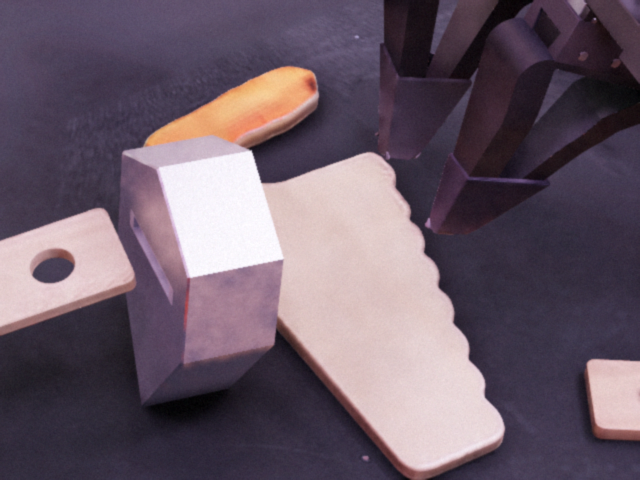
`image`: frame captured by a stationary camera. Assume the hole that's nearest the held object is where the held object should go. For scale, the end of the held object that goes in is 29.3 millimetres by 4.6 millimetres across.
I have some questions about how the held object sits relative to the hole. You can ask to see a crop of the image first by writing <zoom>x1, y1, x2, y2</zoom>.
<zoom>0, 130, 260, 390</zoom>
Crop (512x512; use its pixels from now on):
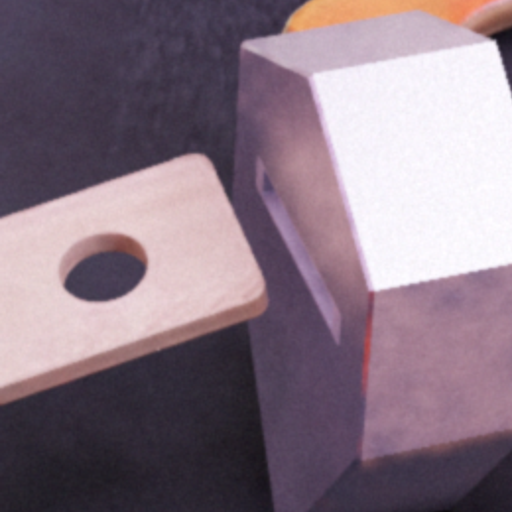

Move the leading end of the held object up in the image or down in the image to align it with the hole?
Down

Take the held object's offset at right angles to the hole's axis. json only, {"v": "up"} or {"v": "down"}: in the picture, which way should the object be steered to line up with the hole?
{"v": "down"}

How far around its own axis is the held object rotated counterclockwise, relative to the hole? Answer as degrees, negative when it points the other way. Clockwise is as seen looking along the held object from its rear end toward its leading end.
-5

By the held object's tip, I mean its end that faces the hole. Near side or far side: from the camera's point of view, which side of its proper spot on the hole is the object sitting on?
Far side

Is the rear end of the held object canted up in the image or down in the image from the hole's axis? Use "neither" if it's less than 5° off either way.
Down

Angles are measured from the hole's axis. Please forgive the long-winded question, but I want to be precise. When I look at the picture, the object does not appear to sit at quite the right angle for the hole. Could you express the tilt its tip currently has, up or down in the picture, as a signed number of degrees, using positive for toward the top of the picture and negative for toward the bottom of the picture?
+8°

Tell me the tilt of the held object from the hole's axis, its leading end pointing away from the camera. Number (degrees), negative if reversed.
-9

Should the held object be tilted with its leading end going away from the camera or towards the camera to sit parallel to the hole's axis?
Away

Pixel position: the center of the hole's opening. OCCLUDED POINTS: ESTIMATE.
(297, 249)

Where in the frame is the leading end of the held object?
(239, 229)

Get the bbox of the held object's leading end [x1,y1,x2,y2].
[205, 149, 274, 310]

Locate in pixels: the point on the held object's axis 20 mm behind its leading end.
(105, 275)

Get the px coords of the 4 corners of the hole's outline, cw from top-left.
(263, 168), (334, 304), (332, 331), (262, 195)

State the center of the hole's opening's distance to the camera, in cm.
68.8 cm

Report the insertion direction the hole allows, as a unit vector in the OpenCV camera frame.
[0.92, -0.18, 0.34]

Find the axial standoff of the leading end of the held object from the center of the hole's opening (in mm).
6 mm

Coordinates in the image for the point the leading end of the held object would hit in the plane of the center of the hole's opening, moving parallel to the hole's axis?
(280, 221)

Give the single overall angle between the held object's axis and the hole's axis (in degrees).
12°
